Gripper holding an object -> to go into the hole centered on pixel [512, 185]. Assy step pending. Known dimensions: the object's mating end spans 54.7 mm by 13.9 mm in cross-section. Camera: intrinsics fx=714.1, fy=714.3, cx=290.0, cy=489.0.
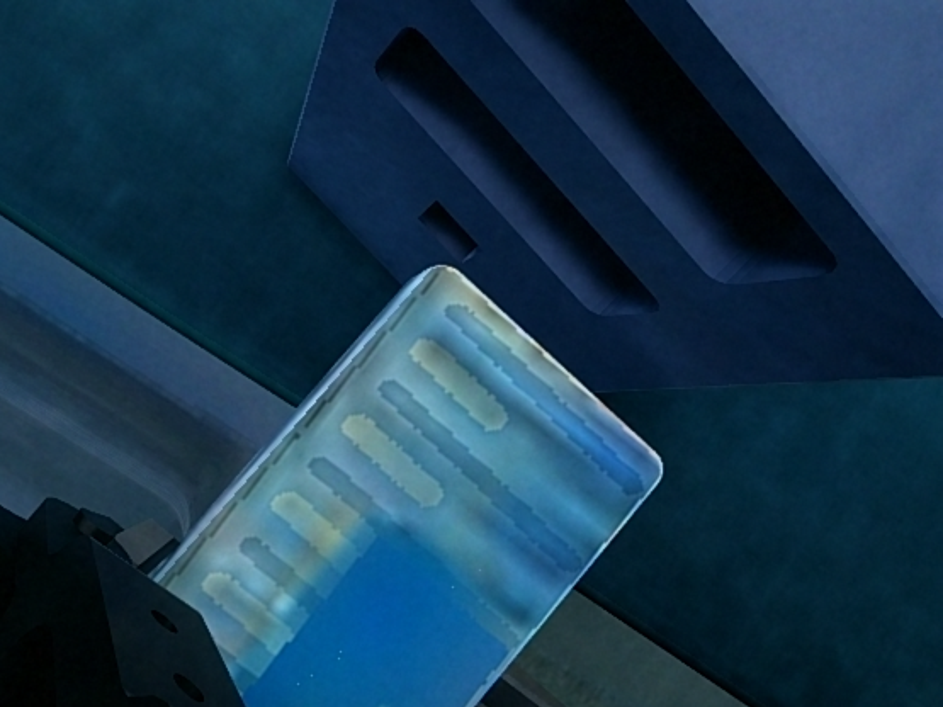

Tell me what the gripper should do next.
Swing the object's back end 3 degrees to the left and 3 degrees further from the camera, pivoting on its leading end. Roll it 6 degrees clockwise, as seen from its back end. Shift the object 24.0 mm to the left and 9.8 mm nearer to the camera. Then slide it straight in.
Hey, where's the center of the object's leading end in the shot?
(541, 361)
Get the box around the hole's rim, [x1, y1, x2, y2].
[374, 33, 658, 315]
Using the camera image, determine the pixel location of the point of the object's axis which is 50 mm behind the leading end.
(356, 577)
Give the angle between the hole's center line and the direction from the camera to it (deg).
63 degrees
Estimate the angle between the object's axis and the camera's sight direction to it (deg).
68 degrees
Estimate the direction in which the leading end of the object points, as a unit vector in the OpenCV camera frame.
[0.65, -0.76, 0.04]
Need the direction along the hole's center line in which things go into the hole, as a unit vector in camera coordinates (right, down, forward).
[0.69, -0.72, -0.01]
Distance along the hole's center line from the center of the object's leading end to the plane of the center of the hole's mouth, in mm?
14.1 mm
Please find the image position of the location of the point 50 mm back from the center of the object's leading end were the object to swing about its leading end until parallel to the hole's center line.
(343, 566)
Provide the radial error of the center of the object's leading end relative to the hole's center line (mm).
25.9 mm
